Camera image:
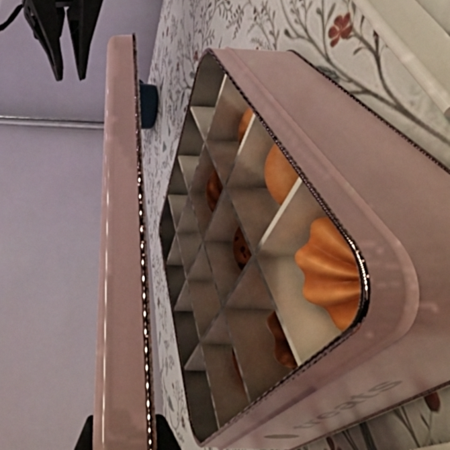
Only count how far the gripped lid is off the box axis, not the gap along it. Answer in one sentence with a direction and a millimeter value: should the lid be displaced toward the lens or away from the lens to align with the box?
It should be displaced 9.8 mm away from the lens.
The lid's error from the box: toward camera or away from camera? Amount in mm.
Toward camera, 9.8 mm.
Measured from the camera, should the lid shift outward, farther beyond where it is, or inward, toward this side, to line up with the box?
Outward
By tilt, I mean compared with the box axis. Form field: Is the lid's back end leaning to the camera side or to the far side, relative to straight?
The back end leans 6° to the far side.
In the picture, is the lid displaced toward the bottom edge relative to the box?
Yes
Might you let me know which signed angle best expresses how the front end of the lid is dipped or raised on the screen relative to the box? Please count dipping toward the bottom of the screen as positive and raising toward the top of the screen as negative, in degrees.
-2°
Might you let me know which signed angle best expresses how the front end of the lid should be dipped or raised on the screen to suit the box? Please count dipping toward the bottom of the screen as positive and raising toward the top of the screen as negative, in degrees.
+2°
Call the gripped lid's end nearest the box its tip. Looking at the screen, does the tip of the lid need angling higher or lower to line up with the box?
Lower
